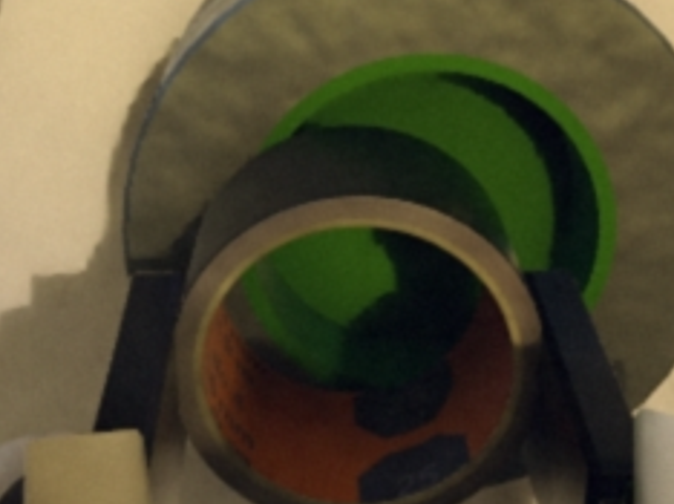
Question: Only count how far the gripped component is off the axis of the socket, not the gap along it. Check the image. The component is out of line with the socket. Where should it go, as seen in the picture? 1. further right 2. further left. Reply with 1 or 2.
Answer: 1
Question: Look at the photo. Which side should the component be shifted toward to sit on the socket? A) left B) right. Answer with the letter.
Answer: B
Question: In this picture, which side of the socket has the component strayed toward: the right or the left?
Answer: It has strayed toward the left.
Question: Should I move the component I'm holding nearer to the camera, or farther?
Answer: I should move it nearer.
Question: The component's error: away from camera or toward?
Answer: Away from the camera.
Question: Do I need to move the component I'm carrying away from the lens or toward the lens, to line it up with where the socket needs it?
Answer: I need to move it toward the lens.
